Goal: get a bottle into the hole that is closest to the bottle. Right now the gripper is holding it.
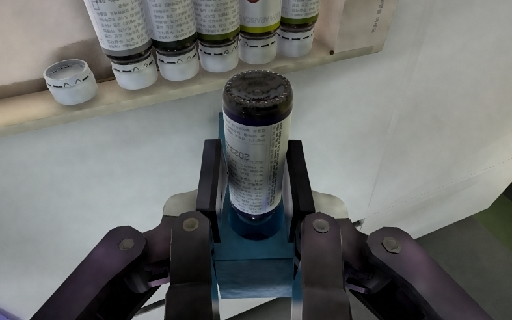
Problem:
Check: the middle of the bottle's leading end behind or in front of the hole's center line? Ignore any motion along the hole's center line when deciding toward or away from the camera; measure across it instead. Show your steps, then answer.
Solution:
Leading end at (254, 209), hole at (255, 216)
Gap along the axis ≈ 3.0 mm
Pushed straight in, it lands at (254, 213)
Its miss has a component of 3.0 px away from the viewer
Scale that way ≈ 1.61 px/mm
Offset = 3.0 / 1.61 = 1.9 mm
=> behind
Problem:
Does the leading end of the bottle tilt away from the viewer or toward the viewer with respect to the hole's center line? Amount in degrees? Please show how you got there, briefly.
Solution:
Leading end at (254, 209)
50 mm back along its center line: (256, 133)
If it were straight, that would be at (255, 131)
The difference has a component of 1.6 px toward the viewer
At about 1.68 px/mm, that's 1.6 / 1.68 = 1.0 mm
Its back end leans asin(1.0 / 50) = 1° that way, so its leading end points away from the viewer
=> 1° away
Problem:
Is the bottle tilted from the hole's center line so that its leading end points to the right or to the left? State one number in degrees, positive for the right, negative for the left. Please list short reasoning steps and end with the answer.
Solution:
Leading end at (254, 209)
50 mm back along its center line: (256, 133)
If it were straight, that would be at (255, 131)
The difference has a component of 1.1 px to the right
At about 2.64 px/mm, that's 1.1 / 2.64 = 0.4 mm
Its back end leans asin(0.4 / 50) = 0° that way
=> 0
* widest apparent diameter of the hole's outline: 55 px
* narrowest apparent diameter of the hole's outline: 45 px
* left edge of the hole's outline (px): (228, 215)
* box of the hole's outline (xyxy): [228, 194, 283, 240]
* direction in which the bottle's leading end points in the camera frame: [0.04, 0.65, 0.76]
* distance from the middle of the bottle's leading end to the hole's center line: 2.0 mm
